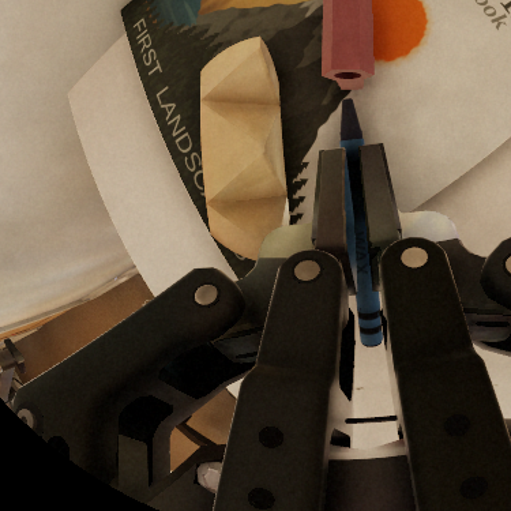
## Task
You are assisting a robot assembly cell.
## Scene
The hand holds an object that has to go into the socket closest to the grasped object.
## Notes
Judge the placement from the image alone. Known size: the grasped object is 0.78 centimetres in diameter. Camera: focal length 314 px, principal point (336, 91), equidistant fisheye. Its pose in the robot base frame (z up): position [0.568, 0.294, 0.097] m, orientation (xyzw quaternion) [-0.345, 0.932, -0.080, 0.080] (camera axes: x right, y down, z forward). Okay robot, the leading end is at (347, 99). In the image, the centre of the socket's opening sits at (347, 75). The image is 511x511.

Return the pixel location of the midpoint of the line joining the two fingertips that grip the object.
(354, 171)

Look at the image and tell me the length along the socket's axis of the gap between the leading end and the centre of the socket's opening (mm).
7.3

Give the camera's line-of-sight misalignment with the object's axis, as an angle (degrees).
81

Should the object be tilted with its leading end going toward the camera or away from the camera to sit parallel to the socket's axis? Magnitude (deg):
1 degree away

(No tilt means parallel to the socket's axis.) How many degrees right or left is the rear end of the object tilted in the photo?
6° right.

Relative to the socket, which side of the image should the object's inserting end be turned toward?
Right

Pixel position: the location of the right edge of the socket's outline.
(361, 75)

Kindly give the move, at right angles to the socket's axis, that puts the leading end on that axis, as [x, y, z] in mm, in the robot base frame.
[-0.2, -0.2, 1.7]

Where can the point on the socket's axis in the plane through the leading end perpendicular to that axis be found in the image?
(347, 98)

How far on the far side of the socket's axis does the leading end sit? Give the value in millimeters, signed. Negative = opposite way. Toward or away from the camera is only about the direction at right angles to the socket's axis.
1.7

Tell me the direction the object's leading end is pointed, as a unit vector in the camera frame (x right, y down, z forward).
[-0.10, -0.98, 0.19]

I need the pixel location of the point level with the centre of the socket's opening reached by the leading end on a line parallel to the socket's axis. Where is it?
(347, 77)

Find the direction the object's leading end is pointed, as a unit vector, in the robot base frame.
[0.73, -0.68, 0.02]

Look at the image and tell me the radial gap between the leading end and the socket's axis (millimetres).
1.7
